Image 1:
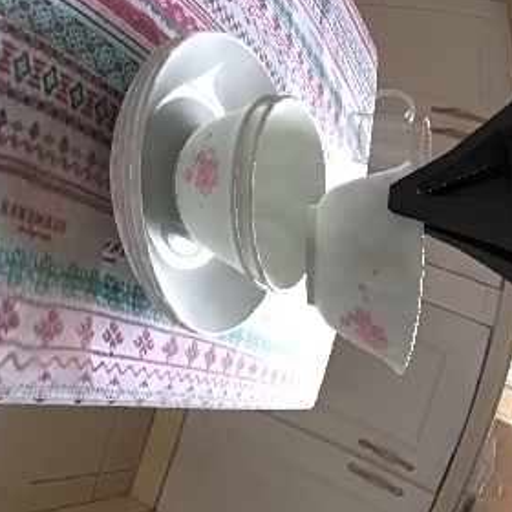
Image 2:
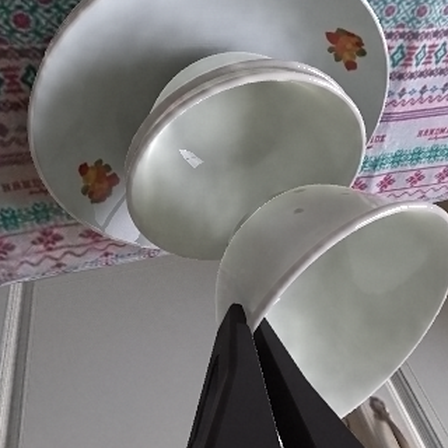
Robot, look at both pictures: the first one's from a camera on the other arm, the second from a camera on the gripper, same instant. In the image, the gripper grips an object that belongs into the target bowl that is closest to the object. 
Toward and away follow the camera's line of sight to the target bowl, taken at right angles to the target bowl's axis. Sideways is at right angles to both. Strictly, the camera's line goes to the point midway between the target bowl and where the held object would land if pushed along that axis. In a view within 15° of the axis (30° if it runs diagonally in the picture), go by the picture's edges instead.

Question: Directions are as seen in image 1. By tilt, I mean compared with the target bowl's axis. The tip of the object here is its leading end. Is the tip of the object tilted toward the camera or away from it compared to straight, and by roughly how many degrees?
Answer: Toward the camera, 14°
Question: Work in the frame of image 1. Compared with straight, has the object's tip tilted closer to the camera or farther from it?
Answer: Closer to the camera.
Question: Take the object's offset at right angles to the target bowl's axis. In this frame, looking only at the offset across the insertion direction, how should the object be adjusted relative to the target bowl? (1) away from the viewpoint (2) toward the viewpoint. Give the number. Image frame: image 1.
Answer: 2
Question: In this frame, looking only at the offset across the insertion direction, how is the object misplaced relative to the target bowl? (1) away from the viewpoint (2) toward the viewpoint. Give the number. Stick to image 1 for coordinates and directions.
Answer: 1
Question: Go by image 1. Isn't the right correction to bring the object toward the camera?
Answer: Yes
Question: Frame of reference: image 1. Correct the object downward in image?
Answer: No
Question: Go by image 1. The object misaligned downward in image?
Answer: Yes
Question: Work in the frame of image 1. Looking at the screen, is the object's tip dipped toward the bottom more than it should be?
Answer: Yes
